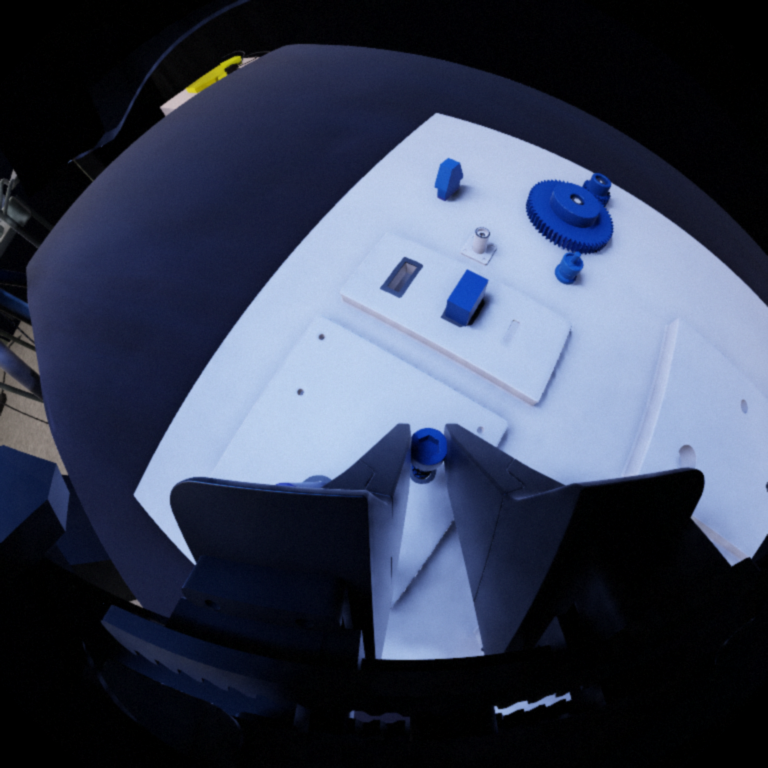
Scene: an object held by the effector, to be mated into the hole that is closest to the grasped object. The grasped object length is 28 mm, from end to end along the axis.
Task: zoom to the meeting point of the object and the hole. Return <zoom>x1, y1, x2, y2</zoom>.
<zoom>390, 400, 490, 500</zoom>
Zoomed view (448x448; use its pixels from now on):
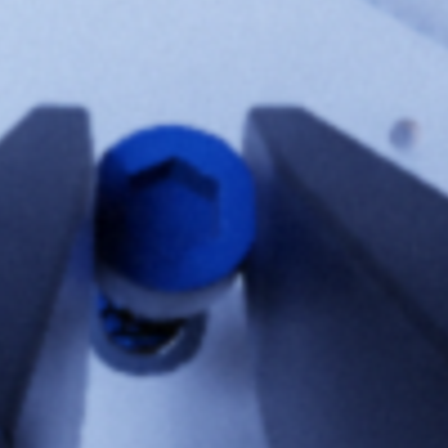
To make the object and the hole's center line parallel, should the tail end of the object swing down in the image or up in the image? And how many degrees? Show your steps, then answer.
Leading end at (143, 306)
20 mm back along its center line: (163, 240)
If it were straight, that would be at (146, 299)
The difference has a component of 59.5 px up in the image
At about 13.34 px/mm, that's 59.5 / 13.34 = 4.5 mm
Its tail end leans asin(4.5 / 20) = 13° that way, so its leading end points down in the image
Answer: down, 13°
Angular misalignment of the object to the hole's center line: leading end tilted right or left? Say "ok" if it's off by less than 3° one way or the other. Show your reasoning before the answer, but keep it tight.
Leading end at (143, 306)
20 mm back along its center line: (163, 240)
If it were straight, that would be at (146, 299)
The difference has a component of 18.2 px right
At about 13.44 px/mm, that's 18.2 / 13.44 = 1.4 mm
Its tail end leans asin(1.4 / 20) = 4° that way, so its leading end points left
Answer: left
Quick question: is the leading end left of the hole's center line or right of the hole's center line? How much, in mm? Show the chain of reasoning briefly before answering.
Leading end at (143, 306), hole at (143, 311)
Gap along the axis ≈ 18.2 mm
Pushed straight in, it lands at (141, 311)
Its miss has a component of 1.6 px left
Scale that way ≈ 10.09 px/mm
Offset = 1.6 / 10.09 = 0.2 mm
Answer: left, 0.2 mm
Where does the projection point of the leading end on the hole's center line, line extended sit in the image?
(145, 307)
